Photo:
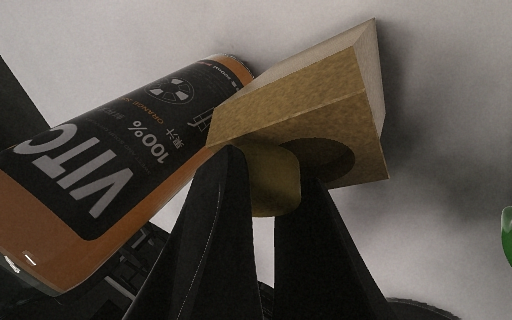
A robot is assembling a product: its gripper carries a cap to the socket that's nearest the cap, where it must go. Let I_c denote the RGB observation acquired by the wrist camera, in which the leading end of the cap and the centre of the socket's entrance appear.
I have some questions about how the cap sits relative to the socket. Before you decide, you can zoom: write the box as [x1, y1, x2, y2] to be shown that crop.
[130, 0, 440, 310]
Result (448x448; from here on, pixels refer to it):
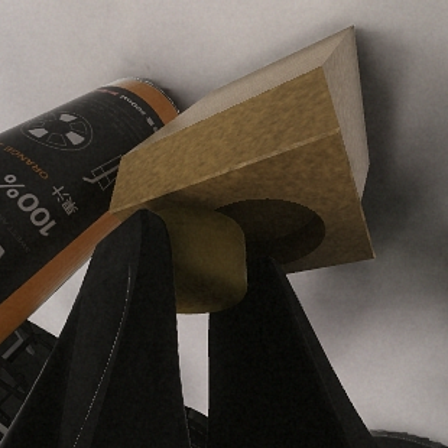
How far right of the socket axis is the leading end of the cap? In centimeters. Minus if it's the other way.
-1.91
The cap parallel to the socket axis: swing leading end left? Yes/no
no
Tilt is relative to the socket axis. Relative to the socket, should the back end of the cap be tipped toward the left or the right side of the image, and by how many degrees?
Toward the left side, 2.7 degrees
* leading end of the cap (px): (187, 240)
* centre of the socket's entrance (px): (257, 238)
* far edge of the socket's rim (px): (252, 267)
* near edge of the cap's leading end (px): (181, 206)
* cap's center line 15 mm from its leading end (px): (186, 291)
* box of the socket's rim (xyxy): [193, 198, 325, 267]
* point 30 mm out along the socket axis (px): (264, 352)
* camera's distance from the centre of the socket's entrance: 9.2 cm
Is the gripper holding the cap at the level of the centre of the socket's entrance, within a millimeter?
yes
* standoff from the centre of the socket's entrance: 0.10 cm
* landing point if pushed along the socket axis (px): (187, 237)
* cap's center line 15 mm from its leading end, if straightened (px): (183, 291)
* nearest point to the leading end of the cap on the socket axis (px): (257, 241)
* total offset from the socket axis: 1.91 cm
